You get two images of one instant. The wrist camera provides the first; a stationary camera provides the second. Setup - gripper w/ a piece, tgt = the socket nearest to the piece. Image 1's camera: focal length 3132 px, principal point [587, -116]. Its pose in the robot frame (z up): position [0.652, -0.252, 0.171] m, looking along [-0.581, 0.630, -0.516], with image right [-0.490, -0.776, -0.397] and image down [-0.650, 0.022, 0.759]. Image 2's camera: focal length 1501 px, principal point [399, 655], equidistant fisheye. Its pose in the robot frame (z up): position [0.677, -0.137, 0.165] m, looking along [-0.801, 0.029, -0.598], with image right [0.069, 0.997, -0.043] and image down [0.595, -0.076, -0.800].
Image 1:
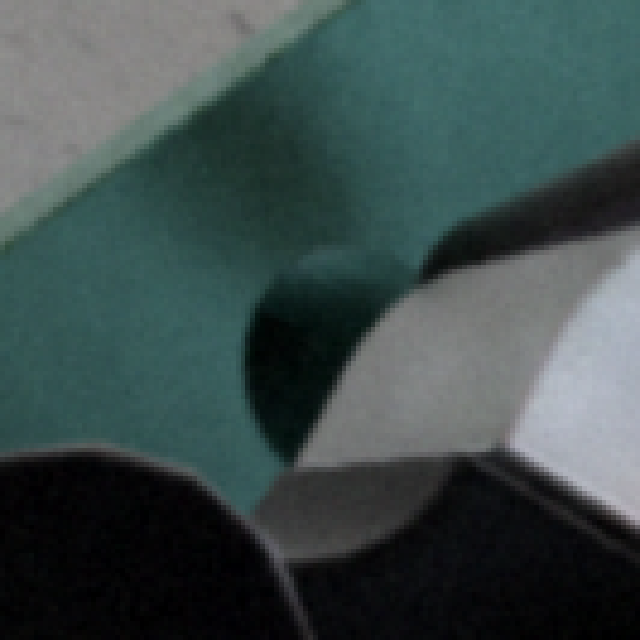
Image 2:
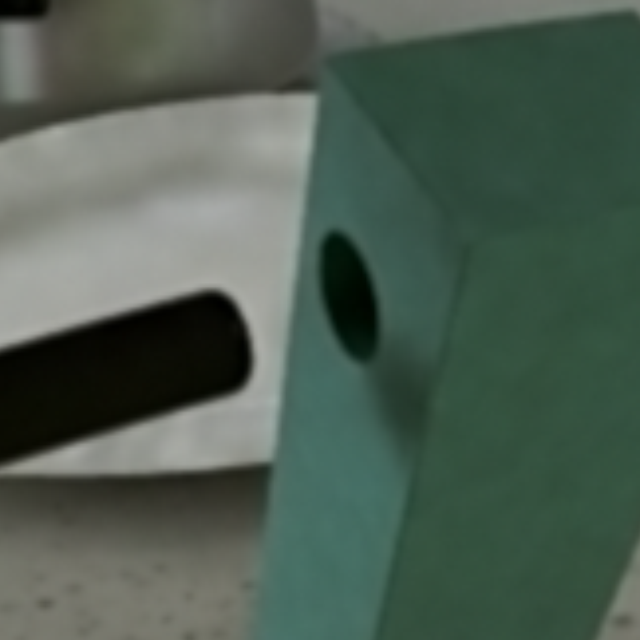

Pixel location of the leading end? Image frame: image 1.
[491, 321]

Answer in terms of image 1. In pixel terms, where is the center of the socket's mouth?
[357, 370]

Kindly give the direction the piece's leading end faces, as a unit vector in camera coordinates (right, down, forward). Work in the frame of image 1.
[-0.49, 0.30, 0.82]

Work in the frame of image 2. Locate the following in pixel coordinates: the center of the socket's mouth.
[348, 297]

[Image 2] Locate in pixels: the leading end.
[238, 336]

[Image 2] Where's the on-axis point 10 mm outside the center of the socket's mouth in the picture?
[252, 321]

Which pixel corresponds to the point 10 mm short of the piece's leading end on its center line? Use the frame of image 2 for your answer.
[140, 364]

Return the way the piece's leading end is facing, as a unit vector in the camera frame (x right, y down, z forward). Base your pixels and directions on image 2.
[0.87, -0.33, 0.37]

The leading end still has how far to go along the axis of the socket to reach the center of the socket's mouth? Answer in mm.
11.1 mm

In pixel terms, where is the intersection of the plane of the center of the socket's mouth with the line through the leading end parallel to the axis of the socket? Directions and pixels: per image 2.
[342, 309]

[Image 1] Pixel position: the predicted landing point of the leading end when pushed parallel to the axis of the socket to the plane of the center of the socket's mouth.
[392, 356]

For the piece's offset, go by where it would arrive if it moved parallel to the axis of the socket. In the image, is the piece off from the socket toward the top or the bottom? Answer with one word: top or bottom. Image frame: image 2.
bottom

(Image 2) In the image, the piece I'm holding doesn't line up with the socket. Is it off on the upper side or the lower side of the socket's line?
lower

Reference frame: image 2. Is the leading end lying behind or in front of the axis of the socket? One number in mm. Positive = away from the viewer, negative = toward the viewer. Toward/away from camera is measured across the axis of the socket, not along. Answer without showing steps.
2.1

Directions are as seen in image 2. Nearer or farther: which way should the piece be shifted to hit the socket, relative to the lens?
Nearer

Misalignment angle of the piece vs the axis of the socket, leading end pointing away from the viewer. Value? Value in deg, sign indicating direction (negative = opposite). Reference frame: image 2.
1
